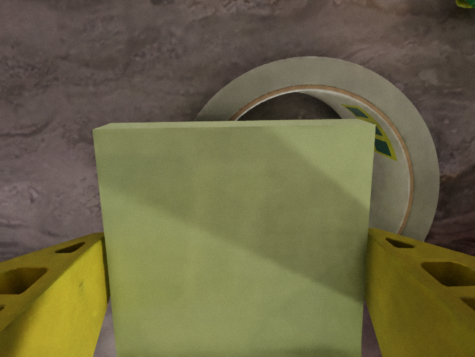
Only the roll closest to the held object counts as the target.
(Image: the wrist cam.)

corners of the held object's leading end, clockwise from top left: [109, 122], [358, 118], [345, 329], [131, 331]
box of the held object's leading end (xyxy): [109, 118, 358, 331]
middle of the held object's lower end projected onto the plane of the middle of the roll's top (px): [236, 216]
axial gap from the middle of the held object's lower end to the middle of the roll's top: 12.9 mm
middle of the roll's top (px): [307, 193]
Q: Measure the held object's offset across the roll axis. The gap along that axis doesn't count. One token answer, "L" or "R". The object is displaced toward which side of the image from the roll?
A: L
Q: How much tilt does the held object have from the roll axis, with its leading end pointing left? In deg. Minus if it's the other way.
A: -2
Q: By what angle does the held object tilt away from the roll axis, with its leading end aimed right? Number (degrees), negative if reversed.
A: +2
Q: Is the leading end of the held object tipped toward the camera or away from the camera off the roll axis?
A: toward
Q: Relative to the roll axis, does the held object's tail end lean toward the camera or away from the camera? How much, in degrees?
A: away, 3°
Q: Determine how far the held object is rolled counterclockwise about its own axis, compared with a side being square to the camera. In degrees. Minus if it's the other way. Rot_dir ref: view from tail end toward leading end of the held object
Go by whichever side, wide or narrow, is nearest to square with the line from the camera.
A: +1
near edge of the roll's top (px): [266, 62]
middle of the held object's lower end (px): [236, 233]
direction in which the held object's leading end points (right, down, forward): [0.00, -0.19, 0.98]
